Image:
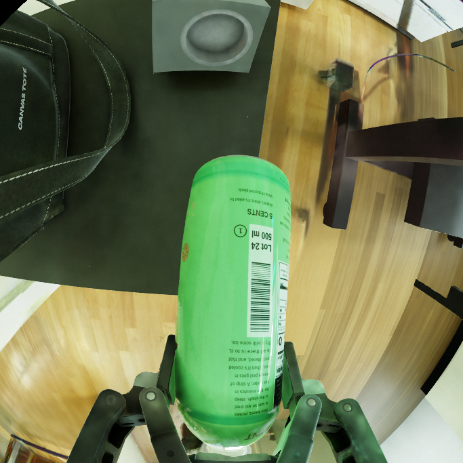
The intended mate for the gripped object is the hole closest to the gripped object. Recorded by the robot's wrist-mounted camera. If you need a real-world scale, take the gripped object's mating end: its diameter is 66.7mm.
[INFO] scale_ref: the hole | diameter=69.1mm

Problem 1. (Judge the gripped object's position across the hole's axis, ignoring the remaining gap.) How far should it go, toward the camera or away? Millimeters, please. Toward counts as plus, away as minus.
+14.5 mm

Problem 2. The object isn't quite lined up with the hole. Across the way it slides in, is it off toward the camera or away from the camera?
away

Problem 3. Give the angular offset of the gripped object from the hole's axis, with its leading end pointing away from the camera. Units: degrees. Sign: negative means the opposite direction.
3

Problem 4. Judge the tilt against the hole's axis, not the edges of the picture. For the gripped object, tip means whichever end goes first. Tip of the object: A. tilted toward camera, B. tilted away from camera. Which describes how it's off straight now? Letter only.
B

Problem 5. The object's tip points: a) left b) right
b
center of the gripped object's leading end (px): [242, 178]
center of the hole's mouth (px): [216, 39]
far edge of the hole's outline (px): [221, 62]
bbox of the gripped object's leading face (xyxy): [199, 152, 285, 197]
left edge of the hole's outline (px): [186, 46]
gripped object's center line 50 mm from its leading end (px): [236, 248]
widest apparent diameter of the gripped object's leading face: 86 px
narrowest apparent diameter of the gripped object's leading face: 44 px
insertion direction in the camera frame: [-0.17, -0.97, 0.19]
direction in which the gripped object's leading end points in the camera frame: [0.05, -0.97, 0.22]
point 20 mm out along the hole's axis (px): [218, 46]
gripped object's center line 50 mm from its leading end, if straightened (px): [254, 247]
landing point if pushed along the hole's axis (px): [217, 49]
